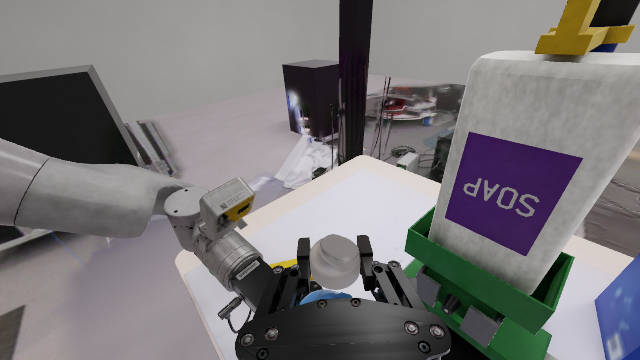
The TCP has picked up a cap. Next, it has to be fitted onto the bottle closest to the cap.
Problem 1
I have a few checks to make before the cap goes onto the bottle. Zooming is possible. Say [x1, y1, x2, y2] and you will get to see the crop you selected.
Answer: [280, 210, 410, 340]
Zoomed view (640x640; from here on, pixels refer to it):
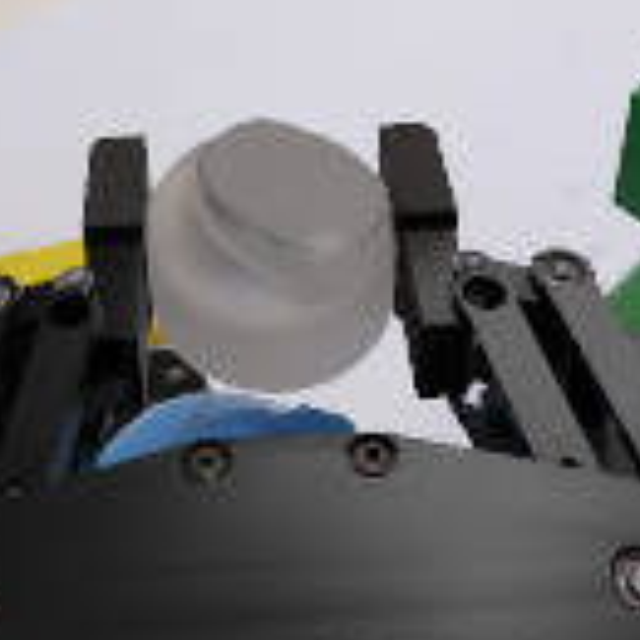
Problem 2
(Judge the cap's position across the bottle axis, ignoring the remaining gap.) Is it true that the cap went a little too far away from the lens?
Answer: Yes
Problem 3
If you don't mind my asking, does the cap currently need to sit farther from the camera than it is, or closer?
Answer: closer
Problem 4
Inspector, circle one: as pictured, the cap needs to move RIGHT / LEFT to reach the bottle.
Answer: Right
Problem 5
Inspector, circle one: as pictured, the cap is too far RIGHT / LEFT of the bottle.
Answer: Left
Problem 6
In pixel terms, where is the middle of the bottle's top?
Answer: (310, 461)
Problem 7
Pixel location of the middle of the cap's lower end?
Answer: (271, 283)
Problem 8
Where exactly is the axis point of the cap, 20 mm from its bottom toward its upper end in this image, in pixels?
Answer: (268, 184)
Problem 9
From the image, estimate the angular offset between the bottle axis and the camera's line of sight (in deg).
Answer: 30.6°
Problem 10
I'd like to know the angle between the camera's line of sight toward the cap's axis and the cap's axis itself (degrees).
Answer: 37.2°
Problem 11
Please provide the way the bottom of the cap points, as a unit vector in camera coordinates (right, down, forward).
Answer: [0.06, 0.84, 0.55]
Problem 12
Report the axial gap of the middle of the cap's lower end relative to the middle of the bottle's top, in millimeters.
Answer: 29.6 mm
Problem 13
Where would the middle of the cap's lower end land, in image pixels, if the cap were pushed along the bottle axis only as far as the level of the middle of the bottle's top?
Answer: (276, 410)
